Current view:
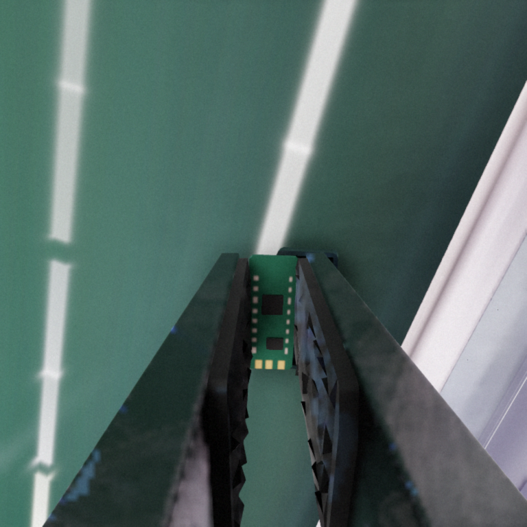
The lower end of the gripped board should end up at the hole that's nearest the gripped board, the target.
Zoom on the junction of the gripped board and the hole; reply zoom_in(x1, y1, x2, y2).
zoom_in(170, 150, 420, 400)
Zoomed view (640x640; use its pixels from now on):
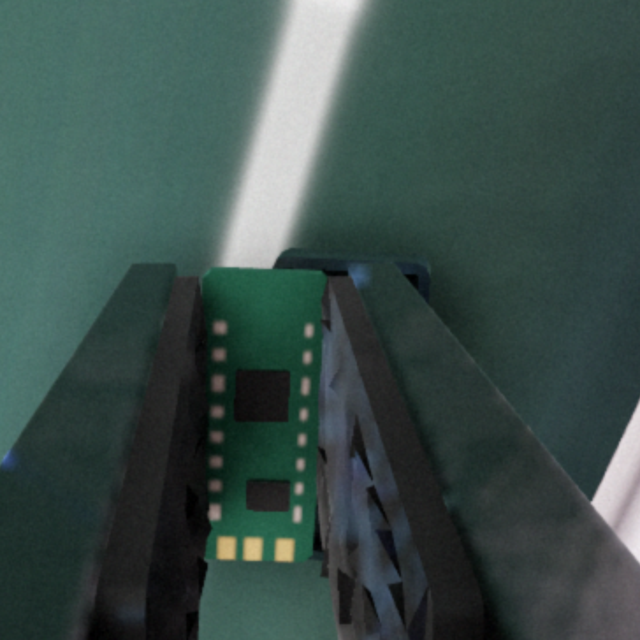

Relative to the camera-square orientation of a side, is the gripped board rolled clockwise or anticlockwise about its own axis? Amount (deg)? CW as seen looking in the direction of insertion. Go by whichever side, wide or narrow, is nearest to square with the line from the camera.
5° clockwise

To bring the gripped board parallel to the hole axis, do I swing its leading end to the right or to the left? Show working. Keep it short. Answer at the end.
Leading end at [260, 418]
10 mm back along its center line: [262, 473]
If it were straight, that would be at [234, 468]
The difference has a component of 27.6 px to the right
At about 12.49 px/mm, that's 27.6 / 12.49 = 2.2 mm
Its back end leans asin(2.2 / 10) = 13° that way, so its leading end points to the left
=> Right

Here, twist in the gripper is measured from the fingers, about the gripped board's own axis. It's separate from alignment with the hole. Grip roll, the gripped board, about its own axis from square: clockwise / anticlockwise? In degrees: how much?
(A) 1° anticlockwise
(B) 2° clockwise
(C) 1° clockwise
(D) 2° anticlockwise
B

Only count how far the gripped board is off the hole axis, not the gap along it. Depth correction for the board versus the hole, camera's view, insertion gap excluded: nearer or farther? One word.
farther

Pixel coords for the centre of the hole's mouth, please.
[344, 419]

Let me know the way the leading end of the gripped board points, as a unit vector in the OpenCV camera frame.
[0.00, -0.30, 0.95]

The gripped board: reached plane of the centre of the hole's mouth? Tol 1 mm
No

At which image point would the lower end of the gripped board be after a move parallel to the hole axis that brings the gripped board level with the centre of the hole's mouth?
[278, 381]

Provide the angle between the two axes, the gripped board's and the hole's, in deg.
13
